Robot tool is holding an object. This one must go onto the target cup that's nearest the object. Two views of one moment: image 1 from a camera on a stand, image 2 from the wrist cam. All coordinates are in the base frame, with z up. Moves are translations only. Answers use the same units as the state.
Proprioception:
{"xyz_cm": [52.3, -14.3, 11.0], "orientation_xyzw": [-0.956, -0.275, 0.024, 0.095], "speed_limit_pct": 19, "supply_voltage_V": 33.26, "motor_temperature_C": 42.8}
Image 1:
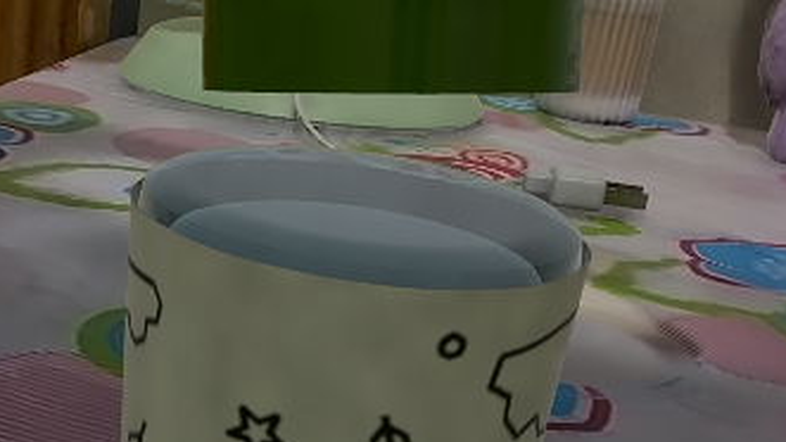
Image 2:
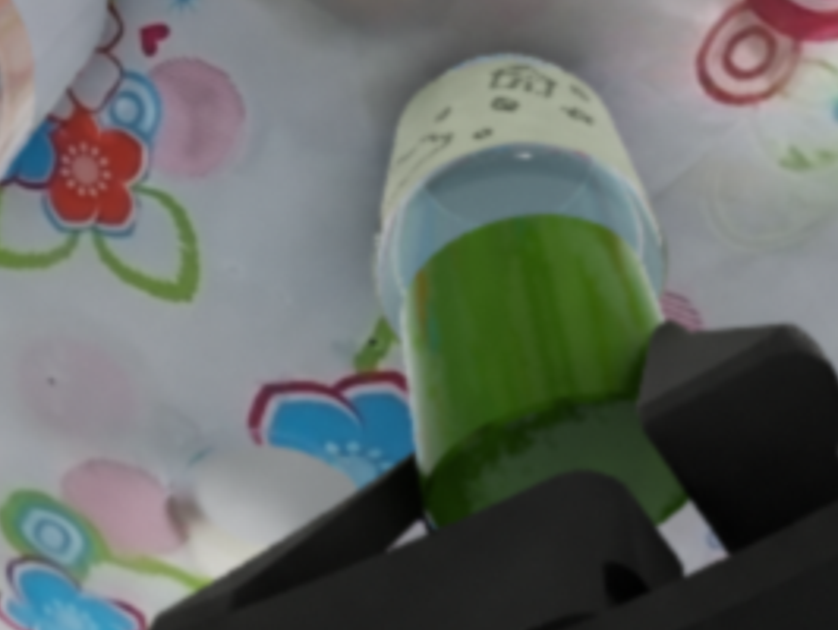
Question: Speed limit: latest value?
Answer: 19%
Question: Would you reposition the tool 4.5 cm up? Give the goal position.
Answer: [52.3, -14.3, 15.5]
